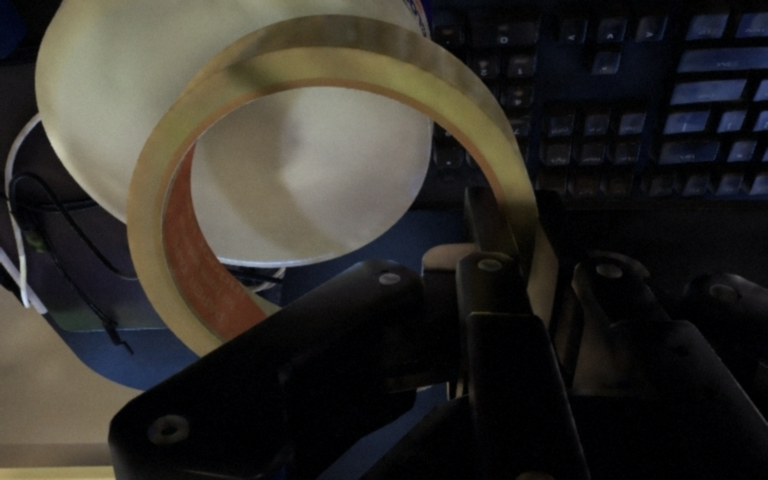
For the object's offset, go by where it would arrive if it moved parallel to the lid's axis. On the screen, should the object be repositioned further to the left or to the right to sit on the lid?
It should be repositioned further to the left.

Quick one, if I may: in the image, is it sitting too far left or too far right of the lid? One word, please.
right

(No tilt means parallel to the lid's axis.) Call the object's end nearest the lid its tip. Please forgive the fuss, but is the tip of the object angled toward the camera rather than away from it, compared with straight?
No

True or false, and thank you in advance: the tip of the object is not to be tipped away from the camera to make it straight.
True

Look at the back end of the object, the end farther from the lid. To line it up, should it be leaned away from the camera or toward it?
Away

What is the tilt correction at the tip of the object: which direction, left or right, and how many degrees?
Left, 3°

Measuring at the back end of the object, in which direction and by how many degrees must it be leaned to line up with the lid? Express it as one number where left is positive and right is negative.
-3°
